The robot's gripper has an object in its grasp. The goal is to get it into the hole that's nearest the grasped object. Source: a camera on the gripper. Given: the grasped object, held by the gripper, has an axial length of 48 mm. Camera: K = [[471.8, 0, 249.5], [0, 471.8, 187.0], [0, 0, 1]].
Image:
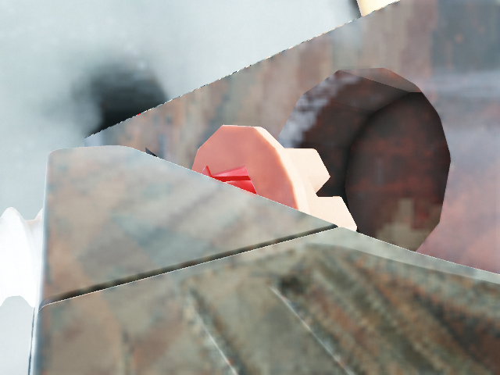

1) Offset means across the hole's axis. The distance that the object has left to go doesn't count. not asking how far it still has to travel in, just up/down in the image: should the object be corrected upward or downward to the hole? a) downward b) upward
b

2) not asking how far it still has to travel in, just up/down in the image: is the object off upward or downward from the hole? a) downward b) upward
a

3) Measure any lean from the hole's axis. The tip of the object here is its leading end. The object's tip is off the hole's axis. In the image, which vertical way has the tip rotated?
Up

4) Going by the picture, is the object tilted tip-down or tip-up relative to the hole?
tip-up

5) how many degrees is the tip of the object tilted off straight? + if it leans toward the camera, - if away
+9°

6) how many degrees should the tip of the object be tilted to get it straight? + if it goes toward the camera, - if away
-9°

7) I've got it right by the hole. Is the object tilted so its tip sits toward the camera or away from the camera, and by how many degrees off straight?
Tip toward the camera, 9°

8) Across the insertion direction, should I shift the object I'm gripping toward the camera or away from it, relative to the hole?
I should shift it toward the camera.

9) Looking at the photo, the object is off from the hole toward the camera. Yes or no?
No
